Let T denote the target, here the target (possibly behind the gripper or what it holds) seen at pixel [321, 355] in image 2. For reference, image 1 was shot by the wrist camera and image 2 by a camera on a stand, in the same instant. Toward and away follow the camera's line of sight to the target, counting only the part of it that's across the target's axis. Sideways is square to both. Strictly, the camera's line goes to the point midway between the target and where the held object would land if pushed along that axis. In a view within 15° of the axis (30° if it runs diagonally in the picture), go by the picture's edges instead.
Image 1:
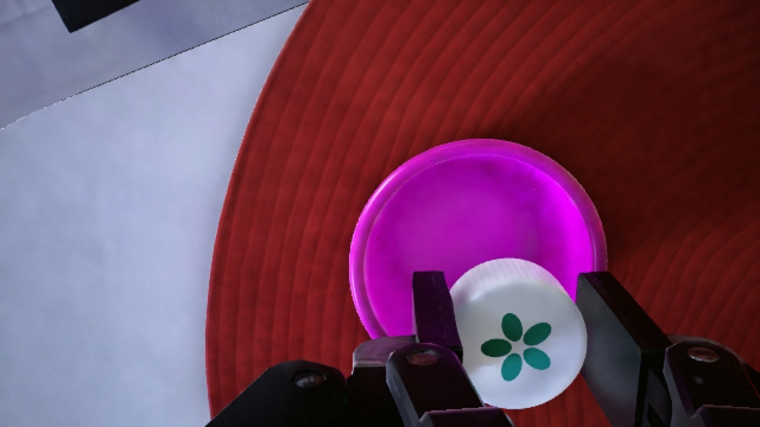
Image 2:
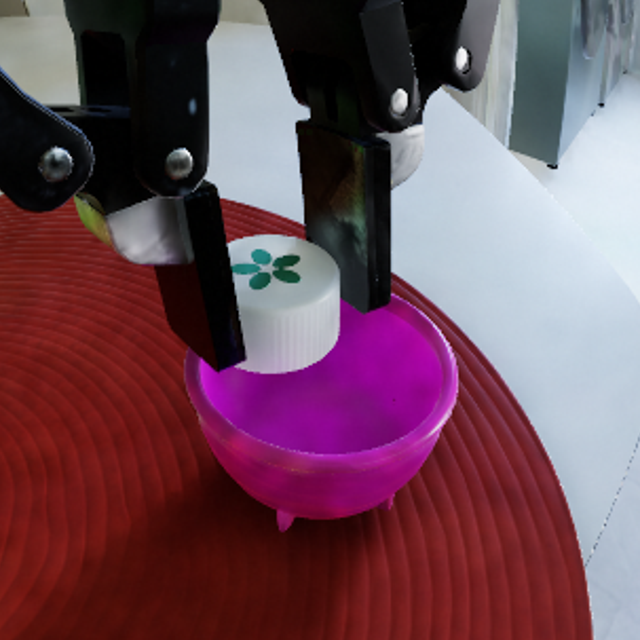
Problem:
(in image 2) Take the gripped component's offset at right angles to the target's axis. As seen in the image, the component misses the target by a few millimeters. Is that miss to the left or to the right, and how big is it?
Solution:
To the left, 11.0 mm

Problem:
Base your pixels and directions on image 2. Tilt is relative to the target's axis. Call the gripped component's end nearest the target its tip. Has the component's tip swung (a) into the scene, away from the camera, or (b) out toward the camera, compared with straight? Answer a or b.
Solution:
b

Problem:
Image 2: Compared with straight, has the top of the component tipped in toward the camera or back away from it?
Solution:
It has tipped 2 degrees back away from the camera.

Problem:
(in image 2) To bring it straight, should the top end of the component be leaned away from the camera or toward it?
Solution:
Lean it 2 degrees toward the camera.

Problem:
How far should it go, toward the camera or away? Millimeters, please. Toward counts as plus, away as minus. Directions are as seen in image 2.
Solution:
+5.9 mm

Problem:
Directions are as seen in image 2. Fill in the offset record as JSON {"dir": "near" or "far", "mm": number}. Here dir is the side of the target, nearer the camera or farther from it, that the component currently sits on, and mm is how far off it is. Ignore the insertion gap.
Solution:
{"dir": "far", "mm": 5.9}
